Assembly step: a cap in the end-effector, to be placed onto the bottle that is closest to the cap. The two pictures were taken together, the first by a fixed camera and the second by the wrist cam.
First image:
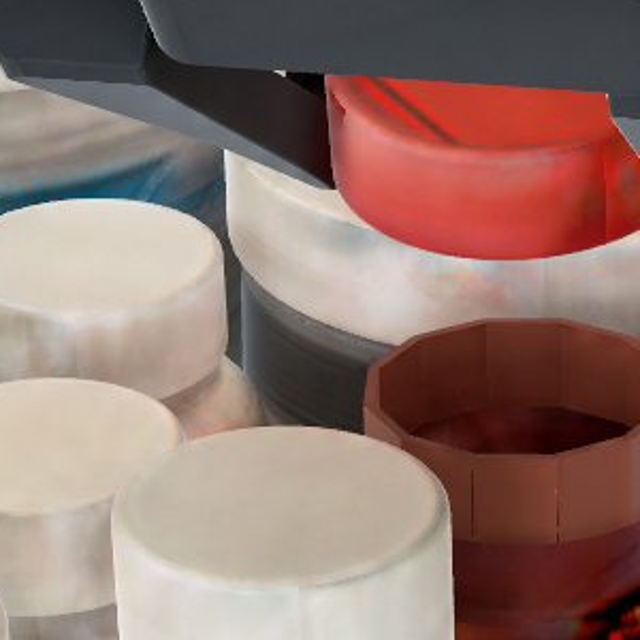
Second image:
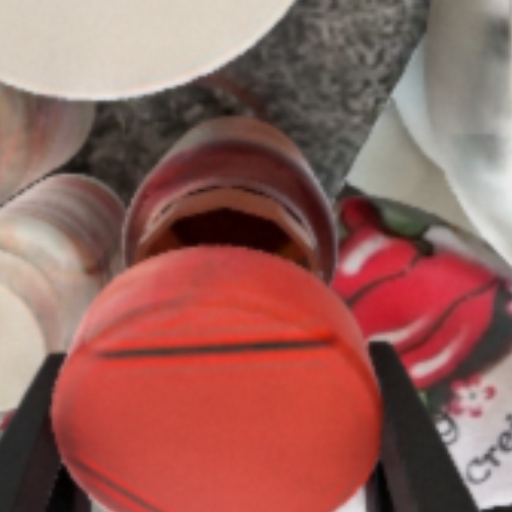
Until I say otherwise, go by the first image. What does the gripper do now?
Swing the cap's back end 8° to the far side, pivoting on its leading end. Then guide it straight on.

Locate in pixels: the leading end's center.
[516, 164]

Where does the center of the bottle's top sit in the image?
[519, 386]

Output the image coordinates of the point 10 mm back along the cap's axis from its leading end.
[512, 96]

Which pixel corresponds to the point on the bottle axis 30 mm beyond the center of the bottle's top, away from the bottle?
[515, 177]

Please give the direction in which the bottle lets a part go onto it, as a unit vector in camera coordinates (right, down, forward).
[0.08, 0.90, 0.43]

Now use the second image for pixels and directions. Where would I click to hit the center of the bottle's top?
[224, 298]

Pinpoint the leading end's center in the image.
[219, 377]

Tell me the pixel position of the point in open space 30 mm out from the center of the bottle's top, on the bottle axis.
[218, 368]

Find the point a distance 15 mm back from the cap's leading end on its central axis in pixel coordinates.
[216, 443]

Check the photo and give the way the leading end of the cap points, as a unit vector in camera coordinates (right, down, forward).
[0.02, -0.47, 0.88]

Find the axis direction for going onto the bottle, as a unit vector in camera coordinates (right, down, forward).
[0.02, -0.35, 0.94]

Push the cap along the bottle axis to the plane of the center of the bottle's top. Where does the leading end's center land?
[226, 300]

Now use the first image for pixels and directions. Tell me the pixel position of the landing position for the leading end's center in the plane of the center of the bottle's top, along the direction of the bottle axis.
[520, 388]
